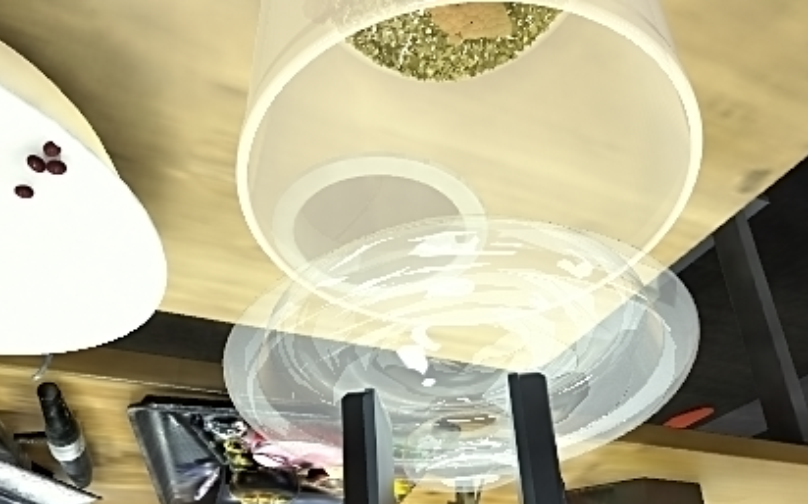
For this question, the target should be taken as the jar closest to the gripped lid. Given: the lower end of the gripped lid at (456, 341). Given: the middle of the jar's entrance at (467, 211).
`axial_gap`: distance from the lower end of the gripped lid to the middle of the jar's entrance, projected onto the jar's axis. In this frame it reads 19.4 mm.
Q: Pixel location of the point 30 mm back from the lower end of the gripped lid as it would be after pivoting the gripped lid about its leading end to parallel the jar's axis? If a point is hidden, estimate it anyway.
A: (465, 477)

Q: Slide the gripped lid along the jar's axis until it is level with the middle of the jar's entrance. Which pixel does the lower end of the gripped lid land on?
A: (451, 266)

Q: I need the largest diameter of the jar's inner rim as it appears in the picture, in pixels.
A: 447 px

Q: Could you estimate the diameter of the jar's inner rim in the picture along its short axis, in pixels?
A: 314 px

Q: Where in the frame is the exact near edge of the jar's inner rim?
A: (456, 3)

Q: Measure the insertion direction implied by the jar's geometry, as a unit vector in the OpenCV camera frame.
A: [-0.04, -0.90, 0.42]

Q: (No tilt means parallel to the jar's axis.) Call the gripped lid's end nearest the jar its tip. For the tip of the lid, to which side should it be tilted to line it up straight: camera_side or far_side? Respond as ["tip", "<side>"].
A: ["tip", "camera_side"]

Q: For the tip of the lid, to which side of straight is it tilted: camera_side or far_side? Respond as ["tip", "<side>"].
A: ["tip", "far_side"]

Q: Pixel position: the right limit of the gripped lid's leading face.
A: (639, 322)

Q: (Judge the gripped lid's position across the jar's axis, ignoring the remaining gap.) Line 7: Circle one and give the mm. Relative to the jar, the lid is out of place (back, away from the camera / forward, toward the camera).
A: Back, away from the camera, 17.7 mm

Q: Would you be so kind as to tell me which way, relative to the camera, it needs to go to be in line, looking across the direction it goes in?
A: Toward the camera

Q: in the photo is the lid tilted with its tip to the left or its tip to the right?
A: left

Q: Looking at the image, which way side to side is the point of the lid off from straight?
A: Left

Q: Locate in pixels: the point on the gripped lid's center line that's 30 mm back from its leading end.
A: (469, 473)

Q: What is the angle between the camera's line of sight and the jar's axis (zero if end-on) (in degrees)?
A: 49 deg
